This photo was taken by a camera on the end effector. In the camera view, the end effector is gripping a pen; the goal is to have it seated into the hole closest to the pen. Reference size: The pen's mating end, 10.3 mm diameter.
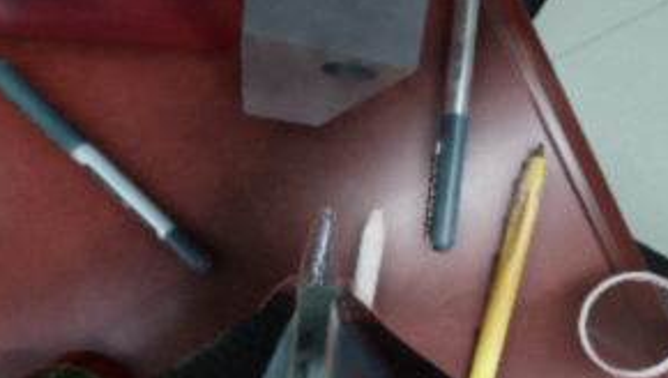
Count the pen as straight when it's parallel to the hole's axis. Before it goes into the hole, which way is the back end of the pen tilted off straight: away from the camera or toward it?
The back end is tilted 6.3° away from the camera.

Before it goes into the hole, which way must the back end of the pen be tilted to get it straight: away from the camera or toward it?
The back end must be tilted 6.3° toward the camera.
